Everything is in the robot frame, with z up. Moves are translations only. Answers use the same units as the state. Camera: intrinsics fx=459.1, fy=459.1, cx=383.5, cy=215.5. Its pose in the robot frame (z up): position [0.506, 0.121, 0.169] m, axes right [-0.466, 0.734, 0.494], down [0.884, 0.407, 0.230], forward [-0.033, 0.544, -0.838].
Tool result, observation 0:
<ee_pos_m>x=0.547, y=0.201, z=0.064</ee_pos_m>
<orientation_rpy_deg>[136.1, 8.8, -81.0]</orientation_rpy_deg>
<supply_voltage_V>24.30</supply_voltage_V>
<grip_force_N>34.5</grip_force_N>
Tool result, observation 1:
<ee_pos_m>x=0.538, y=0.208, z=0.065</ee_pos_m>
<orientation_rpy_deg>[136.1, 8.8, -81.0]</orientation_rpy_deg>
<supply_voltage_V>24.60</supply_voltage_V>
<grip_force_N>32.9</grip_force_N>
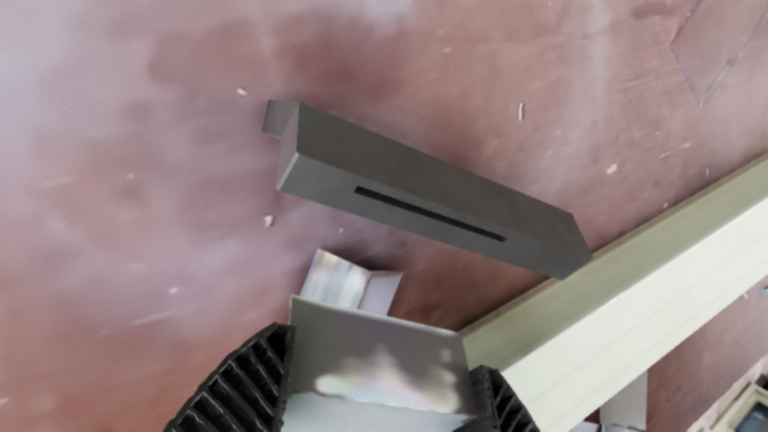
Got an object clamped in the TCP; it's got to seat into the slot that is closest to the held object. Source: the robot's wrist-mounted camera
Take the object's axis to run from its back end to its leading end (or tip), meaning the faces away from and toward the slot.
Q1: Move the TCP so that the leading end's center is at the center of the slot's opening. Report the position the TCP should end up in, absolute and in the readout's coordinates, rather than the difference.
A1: x=0.504, y=0.214, z=0.059
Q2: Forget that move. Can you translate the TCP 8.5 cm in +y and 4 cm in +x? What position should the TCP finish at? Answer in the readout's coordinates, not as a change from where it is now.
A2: x=0.578, y=0.293, z=0.065
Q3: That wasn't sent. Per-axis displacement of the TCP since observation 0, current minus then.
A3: x=-0.009, y=0.007, z=0.001
